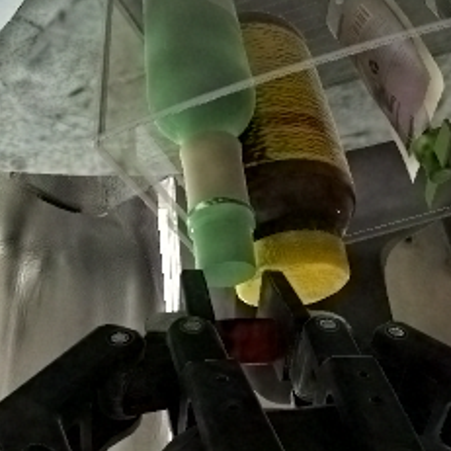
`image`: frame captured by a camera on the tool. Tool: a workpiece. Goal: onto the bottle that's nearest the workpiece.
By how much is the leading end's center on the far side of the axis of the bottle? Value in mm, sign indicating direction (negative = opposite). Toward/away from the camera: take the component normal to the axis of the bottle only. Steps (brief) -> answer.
Leading end at [238, 322], bottle at [227, 275]
Gap along the axis ≈ 23.5 mm
Pushed straight on, it lands at [230, 255]
Its miss has a component of 19.3 px toward the camera
Scale that way ≈ 1.28 px/mm
Offset = 19.3 / 1.28 = 15.1 mm
Answer: -15.1

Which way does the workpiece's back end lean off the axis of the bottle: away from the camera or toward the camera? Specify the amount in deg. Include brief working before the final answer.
Leading end at [238, 322]
10 mm back along its center line: [238, 354]
If it were straight, that would be at [241, 352]
The difference has a component of 2.2 px away from the camera
At about 0.9 px/mm, that's 2.2 / 0.9 = 2.4 mm
Its back end leans asin(2.4 / 10) = 14° that way, so its leading end points toward the camera
Answer: away, 14 deg

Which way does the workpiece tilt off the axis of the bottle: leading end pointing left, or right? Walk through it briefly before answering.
Leading end at [238, 322]
10 mm back along its center line: [238, 354]
If it were straight, that would be at [241, 352]
The difference has a component of 2.4 px left
At about 3.27 px/mm, that's 2.4 / 3.27 = 0.7 mm
Its back end leans asin(0.7 / 10) = 4° that way, so its leading end points right
Answer: right
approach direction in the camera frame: [-0.02, -0.86, 0.51]
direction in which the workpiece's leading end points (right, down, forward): [0.00, -0.96, 0.27]
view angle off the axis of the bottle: 65 deg
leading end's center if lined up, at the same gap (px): [233, 337]
